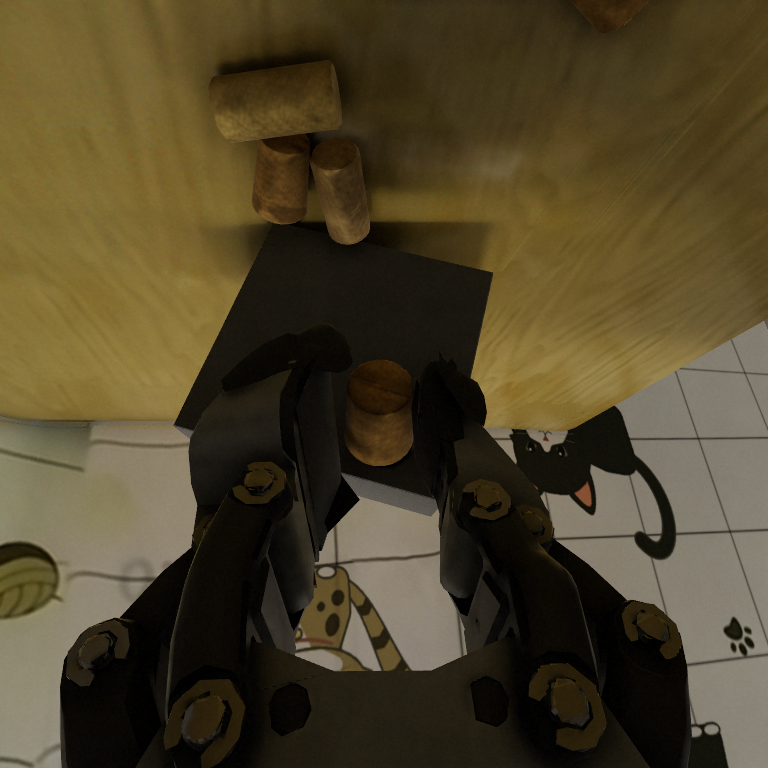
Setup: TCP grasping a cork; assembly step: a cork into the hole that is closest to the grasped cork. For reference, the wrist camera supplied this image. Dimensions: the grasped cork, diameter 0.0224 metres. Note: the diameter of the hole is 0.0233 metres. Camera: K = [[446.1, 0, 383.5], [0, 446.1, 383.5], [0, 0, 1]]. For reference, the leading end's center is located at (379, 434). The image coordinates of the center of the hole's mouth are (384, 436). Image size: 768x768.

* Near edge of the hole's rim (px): (382, 467)
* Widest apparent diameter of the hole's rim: 63 px
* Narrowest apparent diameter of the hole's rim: 60 px
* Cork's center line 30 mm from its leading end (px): (380, 386)
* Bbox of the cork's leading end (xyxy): [344, 403, 413, 466]
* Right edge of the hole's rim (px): (415, 438)
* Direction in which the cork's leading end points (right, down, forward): [-0.02, 0.52, 0.85]
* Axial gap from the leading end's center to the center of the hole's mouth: 22 mm
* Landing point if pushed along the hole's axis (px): (378, 451)
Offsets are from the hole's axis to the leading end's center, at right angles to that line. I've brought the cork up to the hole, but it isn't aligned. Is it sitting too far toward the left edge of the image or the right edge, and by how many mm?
The left edge, 2 mm
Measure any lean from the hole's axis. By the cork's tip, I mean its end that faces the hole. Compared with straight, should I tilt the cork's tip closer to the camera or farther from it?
Farther from the camera.
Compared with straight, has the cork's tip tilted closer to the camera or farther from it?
Closer to the camera.
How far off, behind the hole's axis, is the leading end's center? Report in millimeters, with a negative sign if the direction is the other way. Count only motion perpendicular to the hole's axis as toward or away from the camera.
-6
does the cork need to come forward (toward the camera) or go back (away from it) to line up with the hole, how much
back, 6 mm
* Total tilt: 7°
